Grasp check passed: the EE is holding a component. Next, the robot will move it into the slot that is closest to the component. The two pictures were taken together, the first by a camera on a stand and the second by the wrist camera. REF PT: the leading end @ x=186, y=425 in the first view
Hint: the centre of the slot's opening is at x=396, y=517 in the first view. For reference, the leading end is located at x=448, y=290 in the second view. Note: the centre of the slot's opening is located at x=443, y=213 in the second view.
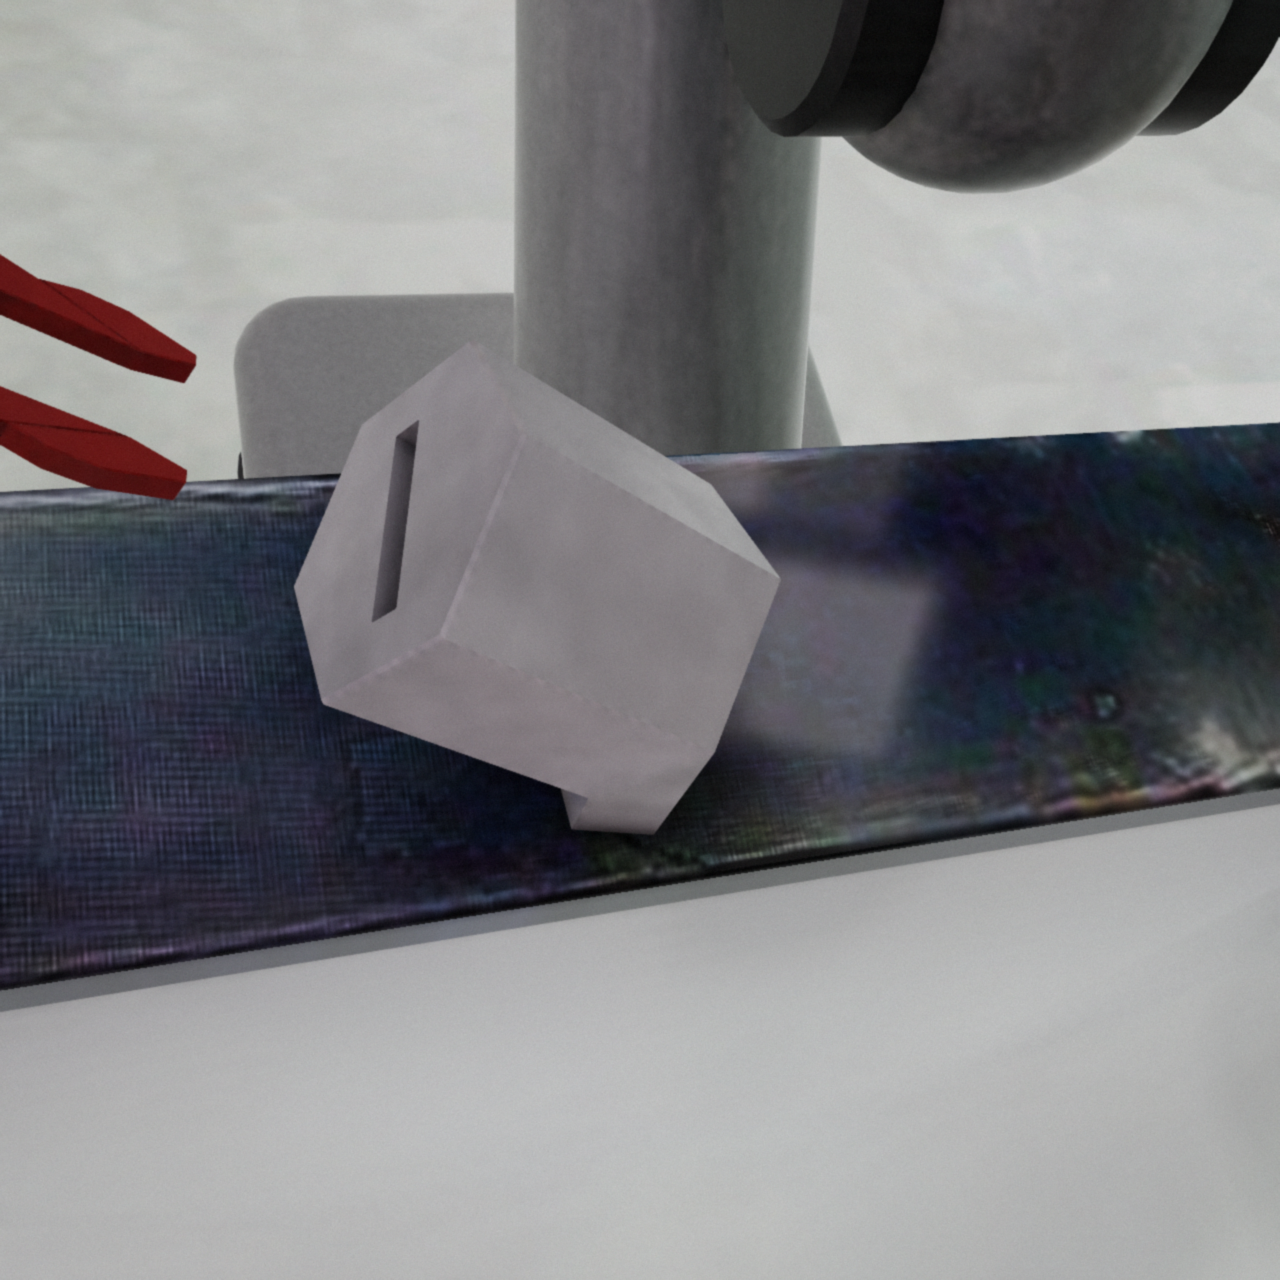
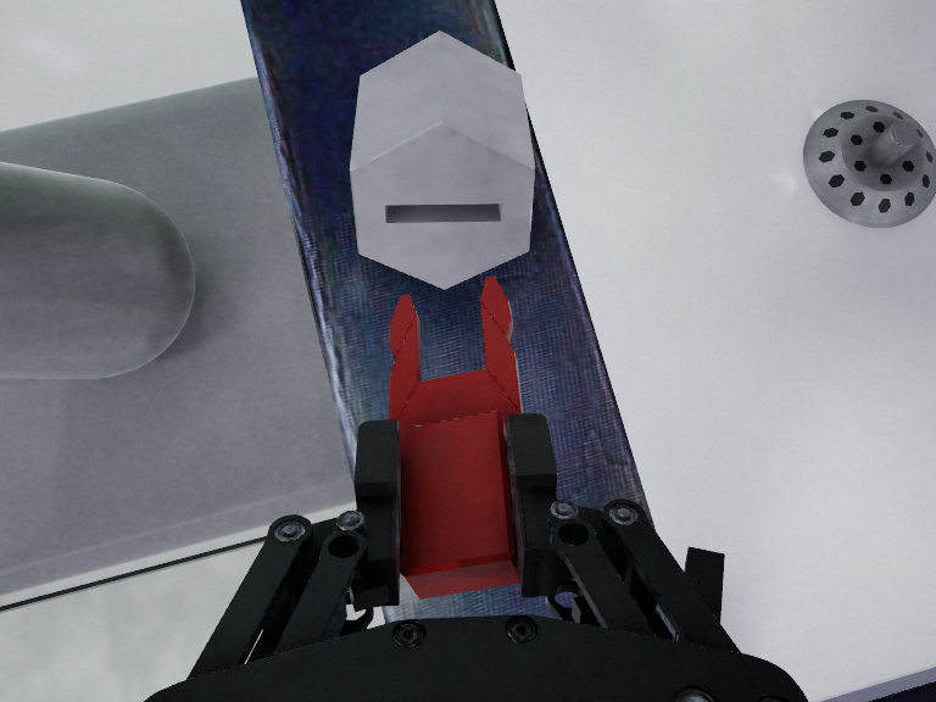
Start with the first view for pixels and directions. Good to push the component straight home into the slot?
Not yet. Tilt the component's back end 3° up in the image and 2° toward the camera, pivoting on its leading end. Turn it 15° clockwise, as seen from its back end. Move the component 0.09 cm up in the image. Then push it straight in.
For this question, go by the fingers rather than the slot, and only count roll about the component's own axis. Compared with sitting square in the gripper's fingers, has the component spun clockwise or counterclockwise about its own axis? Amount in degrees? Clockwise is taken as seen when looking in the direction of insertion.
Counterclockwise, 15°
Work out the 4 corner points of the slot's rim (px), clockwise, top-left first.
x=396, y=436, x=419, y=419, x=396, y=608, x=371, y=623
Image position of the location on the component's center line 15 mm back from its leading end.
x=61, y=374
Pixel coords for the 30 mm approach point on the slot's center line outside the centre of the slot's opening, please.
x=195, y=422
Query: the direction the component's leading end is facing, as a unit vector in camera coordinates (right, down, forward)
[0.76, 0.30, 0.58]
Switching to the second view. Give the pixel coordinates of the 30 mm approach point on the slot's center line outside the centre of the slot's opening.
x=444, y=287
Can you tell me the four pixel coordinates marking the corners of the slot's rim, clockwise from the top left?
x=384, y=205, x=501, y=203, x=501, y=221, x=385, y=223
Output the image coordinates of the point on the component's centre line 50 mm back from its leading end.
x=457, y=462
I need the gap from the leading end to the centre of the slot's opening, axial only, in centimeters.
3.10 cm
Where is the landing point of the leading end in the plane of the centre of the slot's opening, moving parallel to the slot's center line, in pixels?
x=446, y=214
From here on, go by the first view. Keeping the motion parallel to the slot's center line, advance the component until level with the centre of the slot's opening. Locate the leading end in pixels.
x=394, y=523
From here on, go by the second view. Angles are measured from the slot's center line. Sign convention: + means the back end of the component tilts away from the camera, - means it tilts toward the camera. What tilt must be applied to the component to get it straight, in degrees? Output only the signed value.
-4
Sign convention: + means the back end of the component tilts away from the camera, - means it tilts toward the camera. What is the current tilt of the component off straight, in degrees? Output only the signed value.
+4
